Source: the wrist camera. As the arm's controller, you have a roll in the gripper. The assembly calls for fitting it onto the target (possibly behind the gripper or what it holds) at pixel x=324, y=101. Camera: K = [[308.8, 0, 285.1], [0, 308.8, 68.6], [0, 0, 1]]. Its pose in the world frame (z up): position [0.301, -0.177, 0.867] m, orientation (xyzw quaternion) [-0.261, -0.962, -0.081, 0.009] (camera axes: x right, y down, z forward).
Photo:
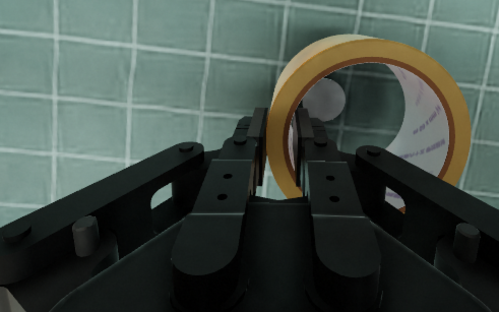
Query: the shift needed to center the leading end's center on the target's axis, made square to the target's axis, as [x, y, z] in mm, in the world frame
[9.4, -9.6, 0.0]
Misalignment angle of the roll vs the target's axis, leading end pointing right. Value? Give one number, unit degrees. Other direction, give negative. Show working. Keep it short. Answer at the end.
Leading end at (346,109)
50 mm back along its center line: (366,138)
If it were straight, that would be at (373,138)
The difference has a component of 7.4 px left
At about 2.08 px/mm, that's 7.4 / 2.08 = 3.6 mm
Its back end leans asin(3.6 / 50) = 4° that way, so its leading end points right
=> 4
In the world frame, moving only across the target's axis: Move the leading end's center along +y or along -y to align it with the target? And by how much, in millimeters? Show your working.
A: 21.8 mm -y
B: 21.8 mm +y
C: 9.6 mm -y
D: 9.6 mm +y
Move right ≈ -12.9 mm, along [-0.87, 0.50, 0.00]
Move down in the image ≈ -3.6 mm, along [0.50, 0.87, 0.00]
y: -12.9 × 0.5 + -3.6 × 0.87 = -9.6 mm
=> C
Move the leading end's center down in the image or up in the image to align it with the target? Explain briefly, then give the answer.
Leading end at (346,109), target at (324,101)
Gap along the axis ≈ 6.8 mm
Pushed straight on, it lands at (344,106)
Its miss has a component of 5.4 px down in the image
Scale that way ≈ 1.49 px/mm
Offset = 5.4 / 1.49 = 3.6 mm
=> up
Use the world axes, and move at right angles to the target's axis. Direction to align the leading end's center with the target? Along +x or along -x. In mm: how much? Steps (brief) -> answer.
Move right ≈ -12.9 mm, along [-0.87, 0.50, 0.00]
Move down in the image ≈ -3.6 mm, along [0.50, 0.87, 0.00]
x: -12.9 × -0.87 + -3.6 × 0.5 = 9.4 mm
=> 9.4 mm +x
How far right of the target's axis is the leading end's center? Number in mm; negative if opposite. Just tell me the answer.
12.9
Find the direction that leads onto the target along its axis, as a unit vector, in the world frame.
[0.00, 0.00, -1.00]
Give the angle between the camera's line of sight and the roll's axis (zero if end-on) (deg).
19
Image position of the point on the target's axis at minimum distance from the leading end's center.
(326,103)
